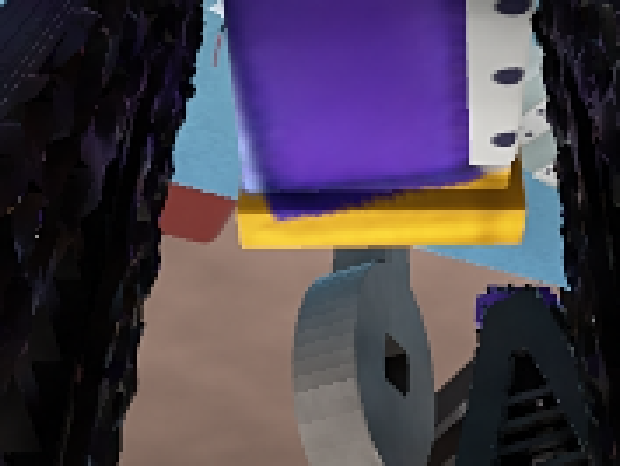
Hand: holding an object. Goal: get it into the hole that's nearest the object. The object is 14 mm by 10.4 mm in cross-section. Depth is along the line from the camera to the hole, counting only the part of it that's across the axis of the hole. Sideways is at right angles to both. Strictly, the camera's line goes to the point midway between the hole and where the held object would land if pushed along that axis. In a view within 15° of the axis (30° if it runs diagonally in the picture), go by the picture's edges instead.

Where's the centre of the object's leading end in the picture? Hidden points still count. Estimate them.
(478, 314)
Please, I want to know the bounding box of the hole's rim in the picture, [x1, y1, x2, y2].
[384, 330, 408, 400]
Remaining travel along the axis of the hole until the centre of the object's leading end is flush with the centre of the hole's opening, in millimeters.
26.2 mm
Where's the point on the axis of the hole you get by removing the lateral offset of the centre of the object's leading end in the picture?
(480, 344)
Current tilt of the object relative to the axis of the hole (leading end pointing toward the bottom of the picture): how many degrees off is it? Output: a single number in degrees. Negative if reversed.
-13.0
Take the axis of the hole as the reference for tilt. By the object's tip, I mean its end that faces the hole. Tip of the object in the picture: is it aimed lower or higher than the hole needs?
higher
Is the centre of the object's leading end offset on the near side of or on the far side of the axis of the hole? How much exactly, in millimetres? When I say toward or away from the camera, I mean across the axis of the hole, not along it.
Unclear from this view: somewhere between 5.0 mm to the near side and 5.0 mm to the far side. I'd look again from closer, or from another side.
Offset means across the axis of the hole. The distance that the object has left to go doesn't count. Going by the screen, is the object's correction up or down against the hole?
The correction is down on the screen.
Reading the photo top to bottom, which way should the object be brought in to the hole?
Toward the bottom
